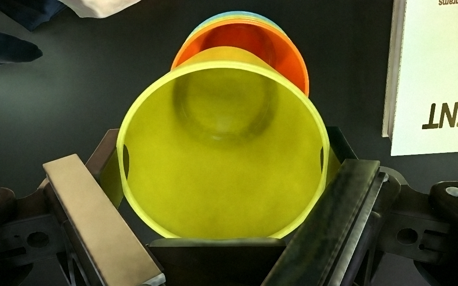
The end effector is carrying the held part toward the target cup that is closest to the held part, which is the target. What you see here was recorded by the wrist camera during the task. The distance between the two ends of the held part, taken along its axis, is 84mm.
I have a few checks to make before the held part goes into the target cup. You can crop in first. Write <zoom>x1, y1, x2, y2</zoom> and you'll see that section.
<zoom>70, 0, 350, 280</zoom>
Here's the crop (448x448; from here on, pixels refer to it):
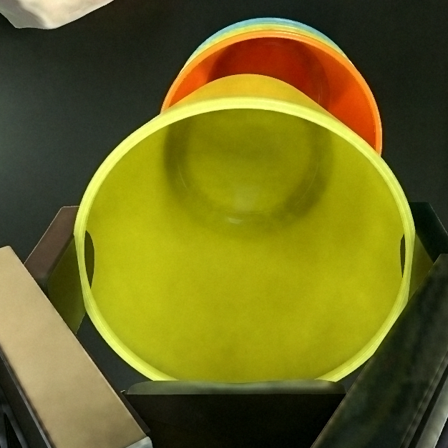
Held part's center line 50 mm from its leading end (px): (246, 210)
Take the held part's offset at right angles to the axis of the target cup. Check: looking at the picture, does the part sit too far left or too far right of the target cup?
Too far left
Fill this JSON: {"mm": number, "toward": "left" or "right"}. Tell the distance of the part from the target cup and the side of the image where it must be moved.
{"mm": 7.2, "toward": "right"}
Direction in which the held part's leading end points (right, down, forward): [0.00, -0.41, 0.91]
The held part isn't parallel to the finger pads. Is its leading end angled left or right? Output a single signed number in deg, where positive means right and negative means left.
0
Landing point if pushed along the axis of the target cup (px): (248, 154)
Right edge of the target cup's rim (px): (376, 148)
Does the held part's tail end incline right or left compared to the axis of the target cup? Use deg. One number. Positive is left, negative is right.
0
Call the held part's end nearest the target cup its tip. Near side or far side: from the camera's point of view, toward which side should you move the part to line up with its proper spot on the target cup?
Near side
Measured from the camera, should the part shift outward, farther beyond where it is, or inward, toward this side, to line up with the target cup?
Inward
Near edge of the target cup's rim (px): (271, 36)
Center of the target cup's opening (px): (269, 147)
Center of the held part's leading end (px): (248, 154)
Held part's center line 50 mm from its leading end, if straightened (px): (244, 209)
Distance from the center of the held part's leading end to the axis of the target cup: 7.6 mm
